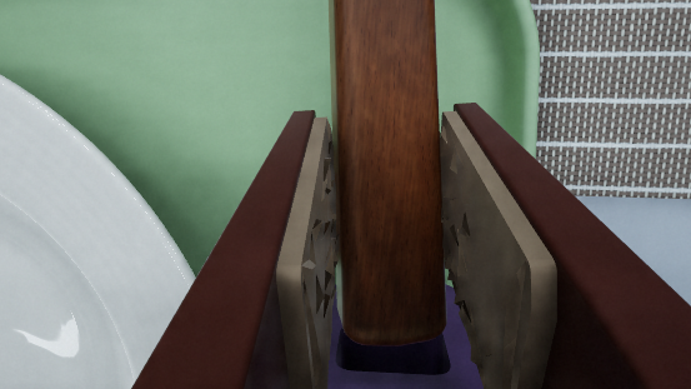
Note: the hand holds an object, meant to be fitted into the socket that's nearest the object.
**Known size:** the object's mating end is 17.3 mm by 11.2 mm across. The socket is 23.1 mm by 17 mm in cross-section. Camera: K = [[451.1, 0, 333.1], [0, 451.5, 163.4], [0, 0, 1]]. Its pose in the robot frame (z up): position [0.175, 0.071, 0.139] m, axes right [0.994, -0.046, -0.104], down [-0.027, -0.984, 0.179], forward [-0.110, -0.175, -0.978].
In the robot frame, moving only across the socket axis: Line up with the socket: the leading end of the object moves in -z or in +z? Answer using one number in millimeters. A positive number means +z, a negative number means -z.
-16
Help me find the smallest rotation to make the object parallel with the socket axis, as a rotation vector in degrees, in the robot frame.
[2, 0, 0]
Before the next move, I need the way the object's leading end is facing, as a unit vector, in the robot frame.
[0.01, -1.00, 0.03]
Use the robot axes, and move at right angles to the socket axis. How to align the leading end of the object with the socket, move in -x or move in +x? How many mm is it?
0 mm
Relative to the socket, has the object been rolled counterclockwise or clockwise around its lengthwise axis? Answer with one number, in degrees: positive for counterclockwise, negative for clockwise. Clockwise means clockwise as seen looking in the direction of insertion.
+12.7
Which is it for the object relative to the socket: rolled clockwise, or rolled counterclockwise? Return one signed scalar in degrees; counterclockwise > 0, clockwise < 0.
+12.7
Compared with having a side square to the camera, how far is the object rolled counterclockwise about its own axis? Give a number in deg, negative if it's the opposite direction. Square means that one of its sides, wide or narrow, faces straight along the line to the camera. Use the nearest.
+10.4
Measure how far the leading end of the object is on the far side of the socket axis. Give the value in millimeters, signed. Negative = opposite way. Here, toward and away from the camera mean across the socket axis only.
-16
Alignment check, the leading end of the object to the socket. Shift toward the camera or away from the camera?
Away
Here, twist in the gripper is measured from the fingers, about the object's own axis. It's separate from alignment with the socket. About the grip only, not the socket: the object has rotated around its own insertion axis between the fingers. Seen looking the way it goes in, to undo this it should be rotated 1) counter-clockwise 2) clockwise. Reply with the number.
2
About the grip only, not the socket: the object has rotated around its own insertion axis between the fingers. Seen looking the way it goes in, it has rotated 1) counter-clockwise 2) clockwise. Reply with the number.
1
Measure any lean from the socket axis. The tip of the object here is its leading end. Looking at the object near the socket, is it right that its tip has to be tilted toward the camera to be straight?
No
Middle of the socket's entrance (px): [391, 347]
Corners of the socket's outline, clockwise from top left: [342, 323], [444, 327], [452, 376], [330, 369]
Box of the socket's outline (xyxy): [330, 323, 452, 376]
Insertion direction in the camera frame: [0.05, 0.98, 0.17]
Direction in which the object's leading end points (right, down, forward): [0.05, 0.99, 0.14]
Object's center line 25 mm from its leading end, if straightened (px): [387, 192]
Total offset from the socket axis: 16 mm
